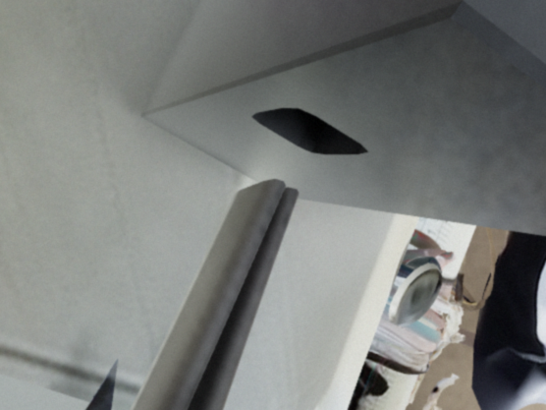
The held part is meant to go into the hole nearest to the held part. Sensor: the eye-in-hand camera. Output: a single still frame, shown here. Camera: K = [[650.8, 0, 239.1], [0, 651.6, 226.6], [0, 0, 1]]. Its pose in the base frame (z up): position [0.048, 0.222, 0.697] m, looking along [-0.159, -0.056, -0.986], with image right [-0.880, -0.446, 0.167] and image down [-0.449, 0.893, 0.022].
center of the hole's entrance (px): [305, 133]
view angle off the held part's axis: 70 degrees
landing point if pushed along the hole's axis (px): [307, 106]
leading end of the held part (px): [264, 193]
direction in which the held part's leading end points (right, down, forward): [0.37, -0.88, 0.28]
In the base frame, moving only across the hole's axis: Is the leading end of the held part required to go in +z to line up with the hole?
no
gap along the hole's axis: 7.6 mm
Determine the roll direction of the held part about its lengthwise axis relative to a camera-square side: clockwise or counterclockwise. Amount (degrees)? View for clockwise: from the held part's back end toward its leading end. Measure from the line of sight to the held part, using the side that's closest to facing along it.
clockwise, 21 degrees
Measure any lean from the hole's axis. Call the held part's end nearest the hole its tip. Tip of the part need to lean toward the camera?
Yes
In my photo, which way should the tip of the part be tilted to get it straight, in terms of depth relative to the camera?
Toward the camera
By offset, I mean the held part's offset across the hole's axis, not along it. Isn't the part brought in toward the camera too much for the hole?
Yes
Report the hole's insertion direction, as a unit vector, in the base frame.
[0.00, -1.00, 0.00]
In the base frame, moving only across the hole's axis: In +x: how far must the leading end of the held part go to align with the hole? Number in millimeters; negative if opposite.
-2.3
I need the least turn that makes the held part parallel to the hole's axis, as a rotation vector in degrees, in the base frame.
[-13, 0, -1]
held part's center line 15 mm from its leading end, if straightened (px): [177, 369]
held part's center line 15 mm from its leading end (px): [188, 377]
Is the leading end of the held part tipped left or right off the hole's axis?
left
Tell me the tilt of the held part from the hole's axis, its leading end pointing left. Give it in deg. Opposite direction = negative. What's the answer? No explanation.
+4
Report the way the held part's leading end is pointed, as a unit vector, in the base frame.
[0.02, -0.97, -0.23]
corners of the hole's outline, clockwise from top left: [244, 114], [298, 105], [377, 154], [311, 154]
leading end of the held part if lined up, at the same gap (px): [268, 207]
